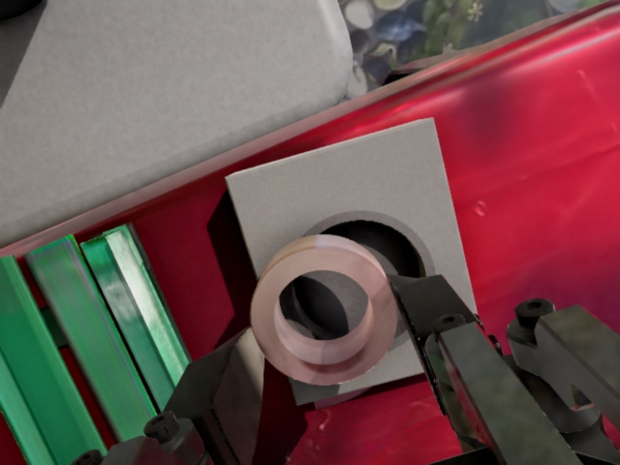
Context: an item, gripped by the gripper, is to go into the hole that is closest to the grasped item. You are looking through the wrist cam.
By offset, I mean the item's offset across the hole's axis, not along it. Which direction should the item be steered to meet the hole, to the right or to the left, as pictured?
It should be steered to the right.
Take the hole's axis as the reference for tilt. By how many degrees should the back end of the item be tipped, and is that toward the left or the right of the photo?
2°, toward the right.
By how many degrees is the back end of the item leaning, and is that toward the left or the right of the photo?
2°, toward the left.
